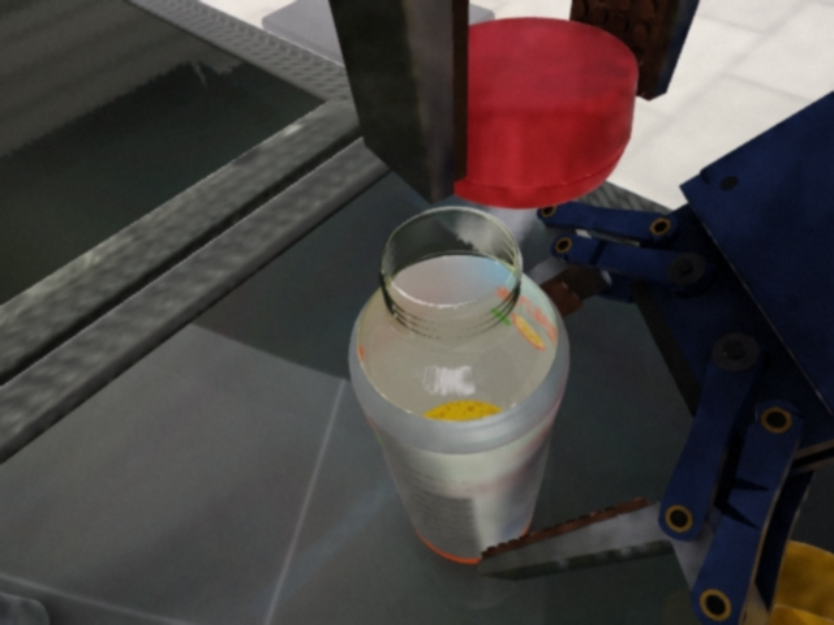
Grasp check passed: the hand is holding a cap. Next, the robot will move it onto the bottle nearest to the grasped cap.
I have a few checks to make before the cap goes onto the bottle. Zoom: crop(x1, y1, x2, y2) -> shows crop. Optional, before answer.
crop(280, 20, 690, 430)
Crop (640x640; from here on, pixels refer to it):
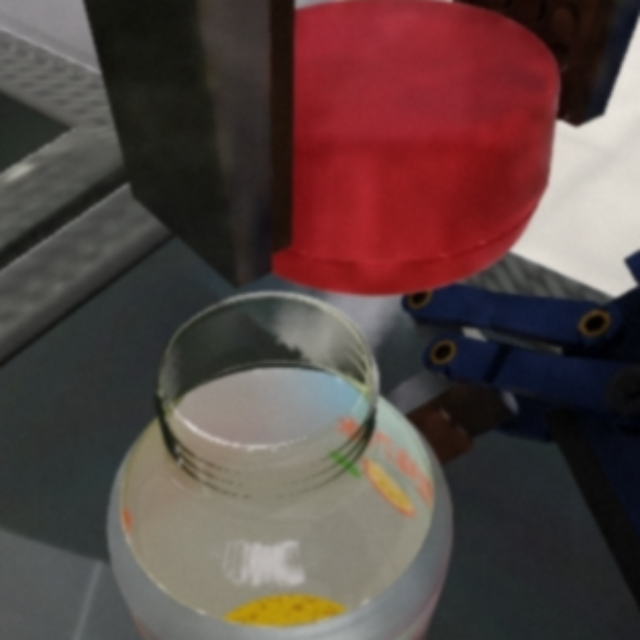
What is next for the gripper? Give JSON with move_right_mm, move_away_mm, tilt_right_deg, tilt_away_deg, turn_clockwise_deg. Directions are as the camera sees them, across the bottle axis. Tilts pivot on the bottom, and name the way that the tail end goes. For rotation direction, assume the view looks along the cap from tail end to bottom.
{"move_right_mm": -14.0, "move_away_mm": -9.2, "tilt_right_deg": -2, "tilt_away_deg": -4, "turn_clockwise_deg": 0}
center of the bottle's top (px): x=263, y=365
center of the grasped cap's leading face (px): x=369, y=206
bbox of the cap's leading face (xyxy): [220, 129, 527, 303]
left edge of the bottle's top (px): x=155, y=368
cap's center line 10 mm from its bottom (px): x=375, y=130
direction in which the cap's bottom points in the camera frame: [0.07, 0.64, 0.76]
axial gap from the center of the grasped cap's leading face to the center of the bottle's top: 18.5 mm
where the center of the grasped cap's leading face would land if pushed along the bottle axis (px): x=363, y=314
